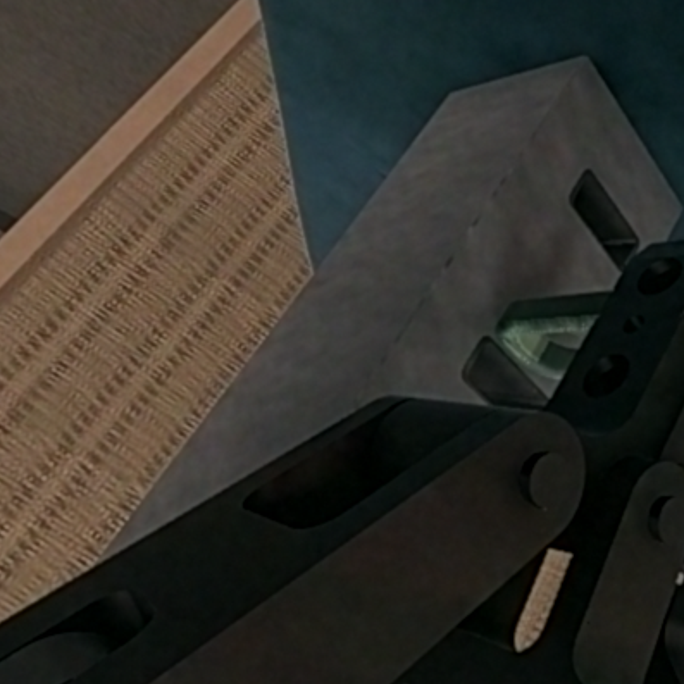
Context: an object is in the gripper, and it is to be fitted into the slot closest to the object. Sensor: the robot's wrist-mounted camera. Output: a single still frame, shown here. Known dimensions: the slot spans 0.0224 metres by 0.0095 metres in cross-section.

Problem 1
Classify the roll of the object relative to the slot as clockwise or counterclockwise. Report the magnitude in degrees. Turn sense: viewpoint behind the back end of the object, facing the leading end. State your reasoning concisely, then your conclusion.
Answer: Across its leading end, its midline runs from (503, 351) to (519, 324)
Matched to the slot, that would run from (503, 351) to (519, 324)
So it's rolled about 0°
Answer: 0 degrees
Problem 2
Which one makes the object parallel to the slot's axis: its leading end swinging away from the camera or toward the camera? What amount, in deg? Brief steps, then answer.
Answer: If it were straight, the object would be seen about 43° from end-on
It's seen about 42° from end-on
Its back end leans 43 - 42 = 1° toward the camera, so its leading end points away from the camera
Answer: Toward, 1 degree
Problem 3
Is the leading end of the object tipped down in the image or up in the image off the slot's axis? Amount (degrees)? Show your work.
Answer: Leading end at (511, 338)
10 mm back along its center line: (545, 339)
If it were straight, that would be at (546, 340)
The difference has a component of 0.9 px up in the image
At about 5.16 px/mm, that's 0.9 / 5.16 = 0.2 mm
Its back end leans asin(0.2 / 10) = 1° that way, so its leading end points down in the image
Answer: Down, 1 degree
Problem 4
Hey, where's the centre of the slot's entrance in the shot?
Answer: (509, 390)
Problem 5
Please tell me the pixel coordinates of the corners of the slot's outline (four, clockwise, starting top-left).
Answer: (488, 338), (549, 402), (528, 440), (464, 377)
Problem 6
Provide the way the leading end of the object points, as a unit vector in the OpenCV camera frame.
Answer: [-0.70, -0.01, 0.71]
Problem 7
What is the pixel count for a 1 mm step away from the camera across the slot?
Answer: 3.6
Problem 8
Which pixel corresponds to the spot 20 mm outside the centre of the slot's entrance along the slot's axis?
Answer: (581, 399)
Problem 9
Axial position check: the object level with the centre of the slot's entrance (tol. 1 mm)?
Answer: Yes
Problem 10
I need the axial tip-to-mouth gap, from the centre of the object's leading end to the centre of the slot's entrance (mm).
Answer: 0.2 mm
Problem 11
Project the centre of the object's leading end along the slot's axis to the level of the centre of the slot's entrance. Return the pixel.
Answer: (510, 338)
